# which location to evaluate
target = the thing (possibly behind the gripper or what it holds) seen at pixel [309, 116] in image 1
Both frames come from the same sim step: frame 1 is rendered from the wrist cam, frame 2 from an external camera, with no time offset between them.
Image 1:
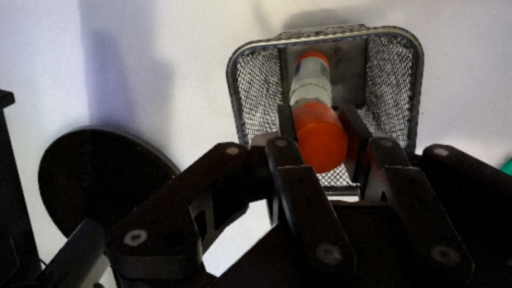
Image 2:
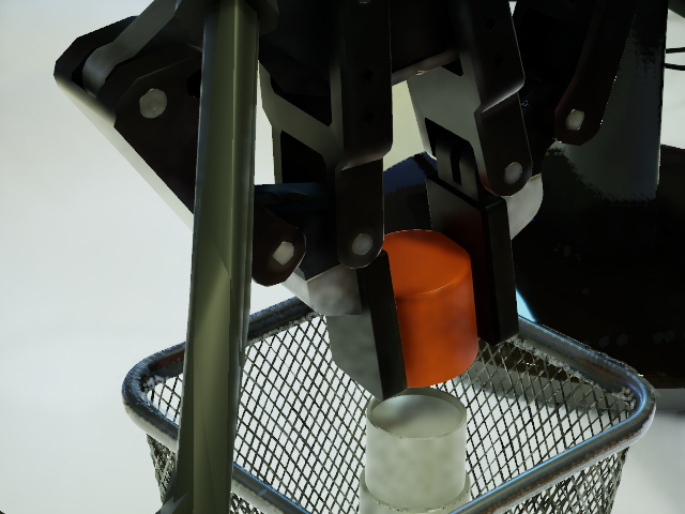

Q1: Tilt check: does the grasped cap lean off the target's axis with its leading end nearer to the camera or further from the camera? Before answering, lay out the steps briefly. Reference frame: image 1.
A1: Leading end at (311, 126)
20 mm back along its center line: (317, 144)
If it were straight, that would be at (311, 145)
The difference has a component of 1.3 px nearer to the camera
At about 1.86 px/mm, that's 1.3 / 1.86 = 0.7 mm
Its rear end leans asin(0.7 / 20) = 2° that way, so its leading end points further from the camera
Answer: further
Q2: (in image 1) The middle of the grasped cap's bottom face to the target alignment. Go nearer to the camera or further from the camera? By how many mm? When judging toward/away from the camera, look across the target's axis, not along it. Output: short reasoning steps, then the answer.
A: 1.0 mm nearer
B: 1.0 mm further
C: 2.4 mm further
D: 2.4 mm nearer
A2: Image 1: leading end at (311, 126), target at (309, 116)
Image 2: leading end at (419, 350), target at (416, 412)
Let g be the gap along the axis, d the offset away from image 1's camera, and s the offset to the right in image 1
s ≈ 1.6 mm
In image 1 it looks 5.4 mm out along the axis: 0.41 g + 0.91 d - 0.01 s = 5.4
In image 2 it looks 14.1 mm out along the axis: 0.84 g + 0.42 d - 0.33 s = 14.1
Solving: g = 18.6 mm, d = -2.4 mm
Answer: C
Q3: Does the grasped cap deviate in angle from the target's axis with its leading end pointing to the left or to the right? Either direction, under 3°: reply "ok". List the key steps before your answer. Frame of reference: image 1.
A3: Leading end at (311, 126)
20 mm back along its center line: (317, 144)
If it were straight, that would be at (311, 145)
The difference has a component of 6.8 px to the right
At about 2.17 px/mm, that's 6.8 / 2.17 = 3.1 mm
Its rear end leans asin(3.1 / 20) = 9° that way, so its leading end points to the left
Answer: left
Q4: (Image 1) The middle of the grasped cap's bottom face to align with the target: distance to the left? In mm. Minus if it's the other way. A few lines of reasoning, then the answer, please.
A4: Leading end at (311, 126), target at (309, 116)
Gap along the axis ≈ 18.6 mm
Pushed straight on, it lands at (312, 112)
Its miss has a component of 2.8 px to the right
Scale that way ≈ 1.77 px/mm
Offset = 2.8 / 1.77 = 1.6 mm
Answer: 1.6
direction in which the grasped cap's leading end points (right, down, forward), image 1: [0.01, -0.46, 0.89]
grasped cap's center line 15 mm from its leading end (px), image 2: (413, 298)
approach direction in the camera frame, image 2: [0.00, 0.89, 0.46]
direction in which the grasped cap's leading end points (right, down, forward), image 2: [0.11, 0.82, 0.56]
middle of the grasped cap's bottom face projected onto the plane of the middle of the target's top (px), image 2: (417, 419)
